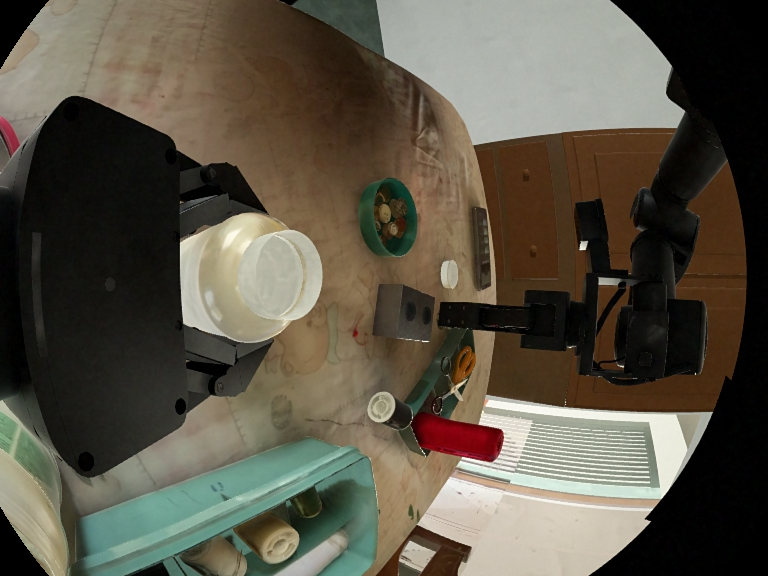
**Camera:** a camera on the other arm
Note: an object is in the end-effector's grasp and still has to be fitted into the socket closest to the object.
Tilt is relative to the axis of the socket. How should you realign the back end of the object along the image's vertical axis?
Tilt it down

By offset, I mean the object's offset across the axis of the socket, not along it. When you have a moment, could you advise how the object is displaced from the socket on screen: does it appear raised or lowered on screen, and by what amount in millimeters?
Lowered, 5 mm
